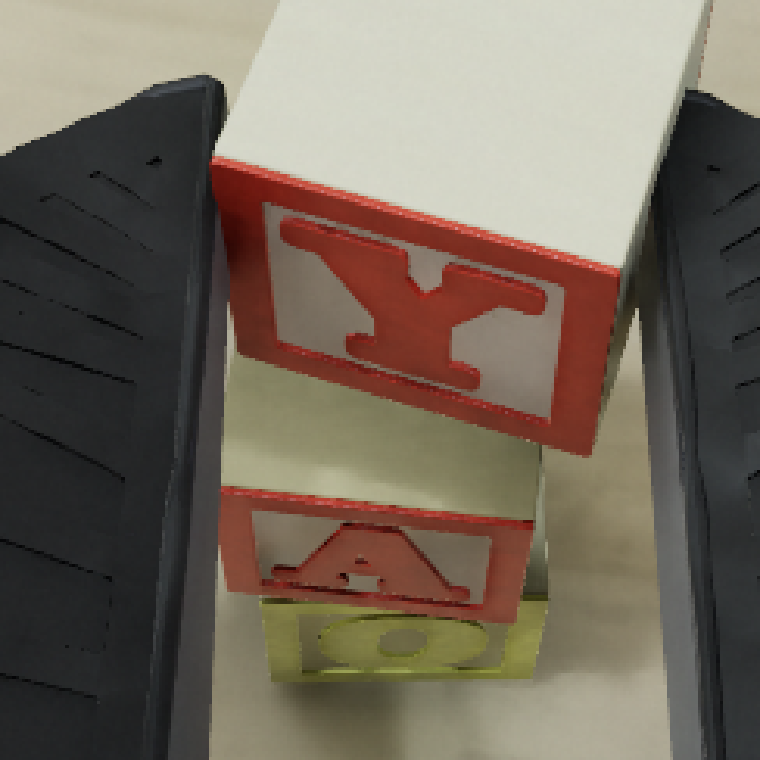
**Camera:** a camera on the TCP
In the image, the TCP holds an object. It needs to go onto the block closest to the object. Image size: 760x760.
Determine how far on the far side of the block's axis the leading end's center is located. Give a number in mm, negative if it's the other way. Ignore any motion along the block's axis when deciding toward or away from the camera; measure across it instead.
-1

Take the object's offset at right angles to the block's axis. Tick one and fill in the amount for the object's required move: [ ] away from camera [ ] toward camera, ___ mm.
Away from camera, 1 mm

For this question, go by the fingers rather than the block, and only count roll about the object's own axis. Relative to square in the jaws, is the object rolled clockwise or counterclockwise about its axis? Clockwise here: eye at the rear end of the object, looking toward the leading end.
Clockwise

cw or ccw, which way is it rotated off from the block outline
cw

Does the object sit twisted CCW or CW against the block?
It sits twisted 11.4° CW.

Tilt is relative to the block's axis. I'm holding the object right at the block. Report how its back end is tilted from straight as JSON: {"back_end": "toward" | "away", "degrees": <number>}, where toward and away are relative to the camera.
{"back_end": "away", "degrees": 3.5}

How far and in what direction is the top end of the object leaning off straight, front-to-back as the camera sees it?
3.5° away from the camera

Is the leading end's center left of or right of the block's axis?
Right

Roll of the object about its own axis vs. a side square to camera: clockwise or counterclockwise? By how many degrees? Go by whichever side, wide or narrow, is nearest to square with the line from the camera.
15.2 deg clockwise

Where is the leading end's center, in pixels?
(468, 247)

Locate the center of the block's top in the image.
(391, 354)

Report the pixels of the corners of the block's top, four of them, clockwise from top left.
(258, 191), (564, 226), (536, 531), (206, 492)

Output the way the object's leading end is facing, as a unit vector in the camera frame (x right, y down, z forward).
[-0.01, 0.56, 0.83]

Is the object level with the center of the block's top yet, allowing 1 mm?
No

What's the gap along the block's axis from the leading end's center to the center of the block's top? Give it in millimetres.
26 mm

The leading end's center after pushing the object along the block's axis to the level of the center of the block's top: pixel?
(457, 372)

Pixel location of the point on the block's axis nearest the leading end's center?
(394, 228)

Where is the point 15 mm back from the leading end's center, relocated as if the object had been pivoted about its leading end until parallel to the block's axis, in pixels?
(475, 160)
